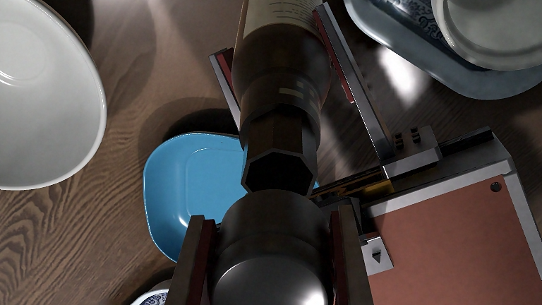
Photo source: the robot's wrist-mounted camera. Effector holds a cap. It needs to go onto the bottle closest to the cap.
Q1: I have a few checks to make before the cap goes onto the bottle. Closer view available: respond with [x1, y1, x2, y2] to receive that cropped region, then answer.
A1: [130, 45, 390, 305]
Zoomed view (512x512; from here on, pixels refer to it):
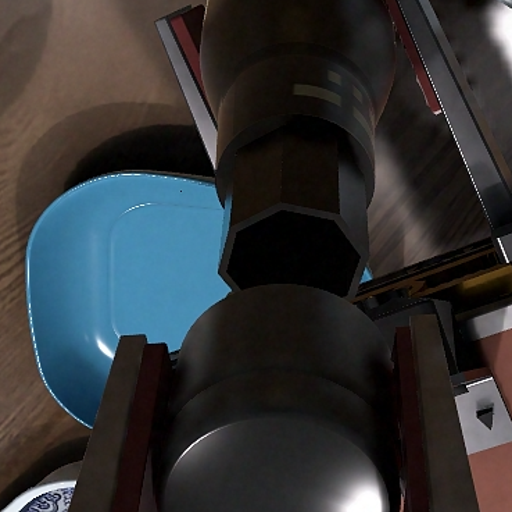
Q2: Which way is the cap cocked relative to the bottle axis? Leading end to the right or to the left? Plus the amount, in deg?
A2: 1° right
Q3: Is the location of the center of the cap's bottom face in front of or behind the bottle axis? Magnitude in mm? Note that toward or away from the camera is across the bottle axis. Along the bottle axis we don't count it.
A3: 4.3 mm in front
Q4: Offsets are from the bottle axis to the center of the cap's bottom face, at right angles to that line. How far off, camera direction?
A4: 4.3 mm too close to the camera.
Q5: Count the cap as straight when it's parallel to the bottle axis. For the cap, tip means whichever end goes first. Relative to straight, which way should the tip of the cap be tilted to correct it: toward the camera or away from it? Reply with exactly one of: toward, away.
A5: toward
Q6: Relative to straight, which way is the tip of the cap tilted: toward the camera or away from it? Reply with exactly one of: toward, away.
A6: away
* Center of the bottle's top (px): [293, 264]
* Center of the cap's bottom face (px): [285, 377]
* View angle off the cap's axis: 36°
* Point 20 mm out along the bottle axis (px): [291, 345]
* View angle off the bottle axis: 39°
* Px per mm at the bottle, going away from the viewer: 4.7
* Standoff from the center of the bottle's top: 31.3 mm
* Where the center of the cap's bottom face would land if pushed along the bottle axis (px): [288, 243]
